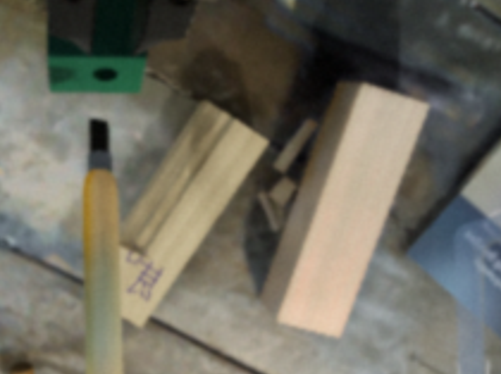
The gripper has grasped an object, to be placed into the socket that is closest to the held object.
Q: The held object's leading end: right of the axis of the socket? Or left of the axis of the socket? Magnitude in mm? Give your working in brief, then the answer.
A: Leading end at [98, 119], socket at [105, 74]
Gap along the axis ≈ 18.4 mm
Pushed straight in, it lands at [98, 71]
Its miss has a component of 7.1 px left
Scale that way ≈ 2.77 px/mm
Offset = 7.1 / 2.77 = 2.6 mm
So: 2.6 mm left
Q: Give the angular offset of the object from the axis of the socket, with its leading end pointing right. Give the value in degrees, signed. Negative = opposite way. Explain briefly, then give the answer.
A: Leading end at [98, 119]
50 mm back along its center line: [101, 255]
If it were straight, that would be at [100, 255]
The difference has a component of 0.9 px right
At about 2.94 px/mm, that's 0.9 / 2.94 = 0.3 mm
Its rear end leans asin(0.3 / 50) = 0° that way
So: 0
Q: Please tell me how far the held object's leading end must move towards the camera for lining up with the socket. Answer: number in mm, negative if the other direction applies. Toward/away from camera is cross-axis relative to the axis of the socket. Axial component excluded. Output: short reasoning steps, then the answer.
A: Leading end at [98, 119], socket at [105, 74]
Gap along the axis ≈ 18.4 mm
Pushed straight in, it lands at [98, 71]
Its miss has a component of 3.4 px closer to the camera
Scale that way ≈ 1.41 px/mm
Offset = 3.4 / 1.41 = 2.4 mm
So: -2.4
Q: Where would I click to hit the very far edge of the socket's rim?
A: [105, 81]
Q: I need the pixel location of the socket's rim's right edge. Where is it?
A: [118, 74]
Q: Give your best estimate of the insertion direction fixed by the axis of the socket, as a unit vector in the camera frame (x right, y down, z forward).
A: [-0.01, -0.98, 0.19]
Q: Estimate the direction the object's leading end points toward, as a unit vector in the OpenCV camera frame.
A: [-0.02, -0.98, 0.19]
